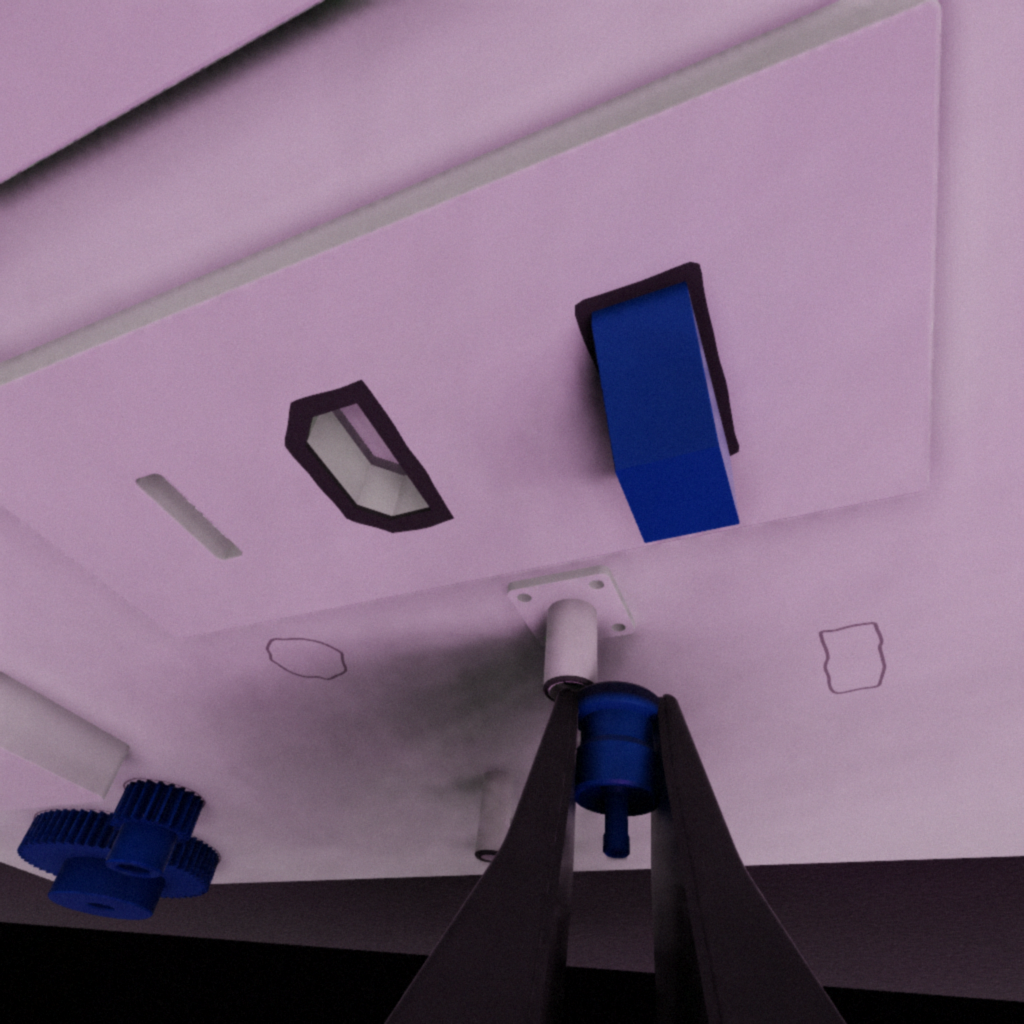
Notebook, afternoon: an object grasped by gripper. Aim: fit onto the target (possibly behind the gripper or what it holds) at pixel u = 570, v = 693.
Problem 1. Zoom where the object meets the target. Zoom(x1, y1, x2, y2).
zoom(450, 610, 700, 860)
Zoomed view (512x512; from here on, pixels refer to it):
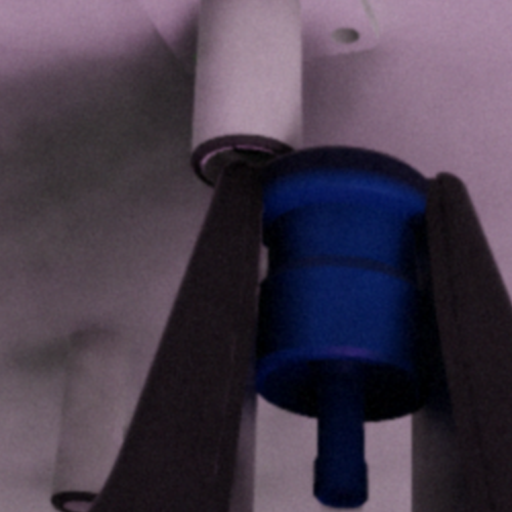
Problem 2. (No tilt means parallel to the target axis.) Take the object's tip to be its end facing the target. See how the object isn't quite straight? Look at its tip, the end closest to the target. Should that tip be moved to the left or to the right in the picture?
Left
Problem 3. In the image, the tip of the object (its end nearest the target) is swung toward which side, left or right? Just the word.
right
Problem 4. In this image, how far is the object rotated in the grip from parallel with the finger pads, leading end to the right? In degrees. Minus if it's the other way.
0
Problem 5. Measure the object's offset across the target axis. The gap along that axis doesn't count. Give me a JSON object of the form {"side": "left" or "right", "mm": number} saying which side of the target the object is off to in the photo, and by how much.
{"side": "right", "mm": 7.0}
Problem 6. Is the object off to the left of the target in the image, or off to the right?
It's off to the right.
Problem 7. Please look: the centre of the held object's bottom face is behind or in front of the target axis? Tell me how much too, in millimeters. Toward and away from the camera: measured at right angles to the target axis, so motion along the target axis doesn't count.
Behind, 1.6 mm
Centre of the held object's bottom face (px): (341, 189)
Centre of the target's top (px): (246, 170)
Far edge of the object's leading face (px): (339, 232)
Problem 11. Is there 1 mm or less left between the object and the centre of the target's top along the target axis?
Yes
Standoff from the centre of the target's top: 0.5 mm
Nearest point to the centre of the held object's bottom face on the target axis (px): (246, 176)
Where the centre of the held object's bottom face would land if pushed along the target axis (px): (341, 183)
